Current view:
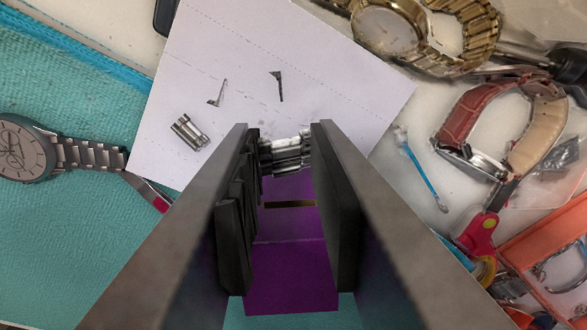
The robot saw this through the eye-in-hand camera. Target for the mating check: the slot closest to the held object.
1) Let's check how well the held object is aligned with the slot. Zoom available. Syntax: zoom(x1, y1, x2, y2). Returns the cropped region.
zoom(230, 130, 340, 240)
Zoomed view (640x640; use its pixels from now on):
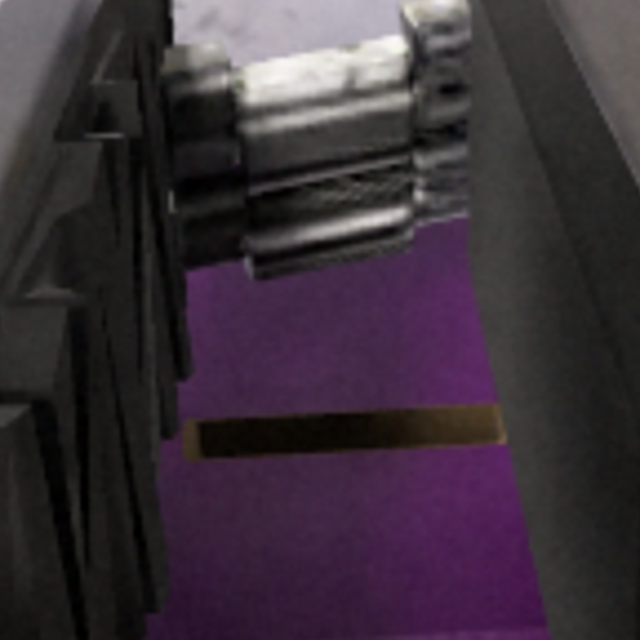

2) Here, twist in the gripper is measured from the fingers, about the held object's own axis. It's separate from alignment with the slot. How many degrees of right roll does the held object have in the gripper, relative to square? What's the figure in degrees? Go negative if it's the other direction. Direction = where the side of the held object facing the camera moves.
15

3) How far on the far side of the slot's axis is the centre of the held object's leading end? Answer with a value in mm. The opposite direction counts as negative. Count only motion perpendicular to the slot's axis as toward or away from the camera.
0

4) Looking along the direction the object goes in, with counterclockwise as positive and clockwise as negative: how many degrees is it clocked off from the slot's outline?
16°

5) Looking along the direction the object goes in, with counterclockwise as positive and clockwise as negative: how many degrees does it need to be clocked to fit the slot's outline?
-16°

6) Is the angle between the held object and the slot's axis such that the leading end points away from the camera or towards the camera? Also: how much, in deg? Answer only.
Away, 14°

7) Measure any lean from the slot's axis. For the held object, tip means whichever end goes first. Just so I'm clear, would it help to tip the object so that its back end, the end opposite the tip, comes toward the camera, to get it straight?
No

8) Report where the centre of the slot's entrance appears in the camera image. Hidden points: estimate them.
[346, 431]

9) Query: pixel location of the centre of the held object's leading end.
[329, 259]

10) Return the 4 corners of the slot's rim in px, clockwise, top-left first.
[197, 421], [494, 404], [501, 442], [192, 459]

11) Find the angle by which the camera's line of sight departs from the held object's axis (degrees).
49°

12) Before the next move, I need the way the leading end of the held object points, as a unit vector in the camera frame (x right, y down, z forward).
[0.02, 0.77, 0.63]

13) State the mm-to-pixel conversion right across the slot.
16.2

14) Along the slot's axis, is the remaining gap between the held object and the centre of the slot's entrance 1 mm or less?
No

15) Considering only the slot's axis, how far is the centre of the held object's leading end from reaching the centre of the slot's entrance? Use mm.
12 mm

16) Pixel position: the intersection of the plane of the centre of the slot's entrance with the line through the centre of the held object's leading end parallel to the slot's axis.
[341, 433]

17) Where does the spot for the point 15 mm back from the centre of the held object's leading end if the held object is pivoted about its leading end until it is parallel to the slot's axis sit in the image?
[312, 13]

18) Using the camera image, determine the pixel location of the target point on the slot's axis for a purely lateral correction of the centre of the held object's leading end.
[335, 257]
